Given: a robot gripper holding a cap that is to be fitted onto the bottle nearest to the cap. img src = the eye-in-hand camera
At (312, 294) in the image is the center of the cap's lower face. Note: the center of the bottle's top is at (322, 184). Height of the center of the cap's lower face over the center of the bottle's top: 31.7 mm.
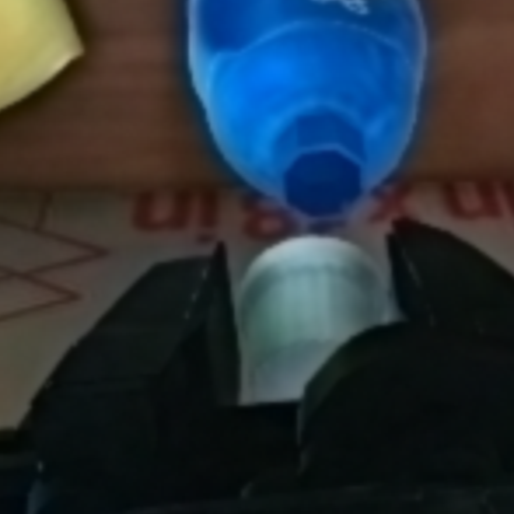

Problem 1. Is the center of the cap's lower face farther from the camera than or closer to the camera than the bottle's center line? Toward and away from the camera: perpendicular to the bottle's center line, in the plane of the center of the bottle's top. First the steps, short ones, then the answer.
Leading end at (312, 294), bottle at (322, 184)
Gap along the axis ≈ 31.7 mm
Pushed straight on, it lands at (306, 192)
Its miss has a component of 7.0 px farther from the camera
Scale that way ≈ 3.91 px/mm
Offset = 7.0 / 3.91 = 1.8 mm
So: Farther
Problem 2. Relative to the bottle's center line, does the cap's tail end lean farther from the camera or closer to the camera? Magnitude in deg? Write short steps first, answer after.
If it were straight, the cap would be seen about 43° from end-on
It's seen about 38° from end-on
Its tail end leans 43 - 38 = 5° closer to the camera, so its leading end points farther from the camera
So: Closer, 5°
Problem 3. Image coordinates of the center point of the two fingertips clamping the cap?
(312, 302)
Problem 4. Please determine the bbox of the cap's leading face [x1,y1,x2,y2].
[239, 233, 385, 350]
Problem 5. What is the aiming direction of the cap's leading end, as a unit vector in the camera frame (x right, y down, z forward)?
[-0.06, -0.53, 0.84]
